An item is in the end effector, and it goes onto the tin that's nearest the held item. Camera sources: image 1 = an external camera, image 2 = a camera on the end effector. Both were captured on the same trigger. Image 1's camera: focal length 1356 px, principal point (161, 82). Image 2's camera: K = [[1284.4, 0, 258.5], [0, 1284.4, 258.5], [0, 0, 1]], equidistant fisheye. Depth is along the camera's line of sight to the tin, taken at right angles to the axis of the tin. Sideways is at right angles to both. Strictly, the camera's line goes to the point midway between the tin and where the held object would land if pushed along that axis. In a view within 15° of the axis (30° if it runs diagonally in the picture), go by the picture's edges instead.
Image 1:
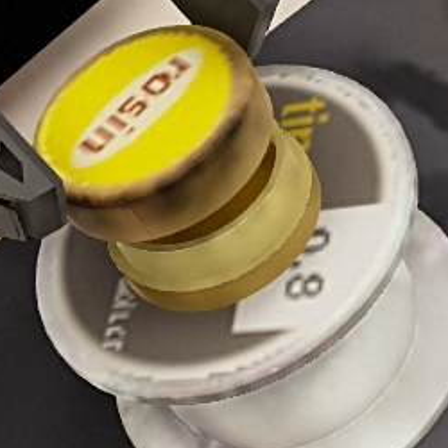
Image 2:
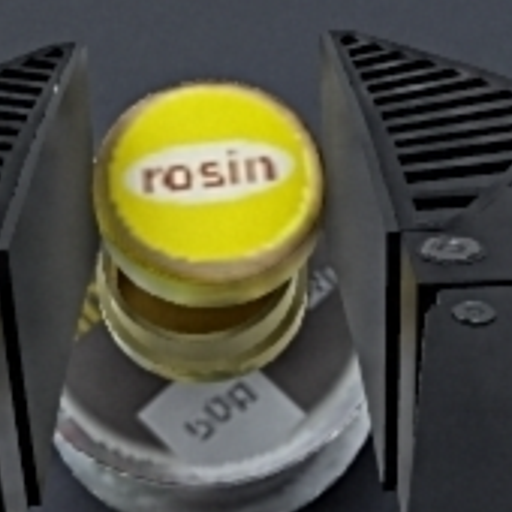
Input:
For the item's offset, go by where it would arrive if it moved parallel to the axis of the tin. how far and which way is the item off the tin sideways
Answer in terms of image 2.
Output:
2 mm right

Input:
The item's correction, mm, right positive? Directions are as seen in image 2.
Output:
-2 mm

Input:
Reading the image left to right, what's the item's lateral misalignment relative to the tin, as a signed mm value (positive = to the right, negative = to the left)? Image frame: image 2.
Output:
+2 mm

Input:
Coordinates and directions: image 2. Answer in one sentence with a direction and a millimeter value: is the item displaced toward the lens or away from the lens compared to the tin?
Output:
It is displaced 3 mm away from the lens.
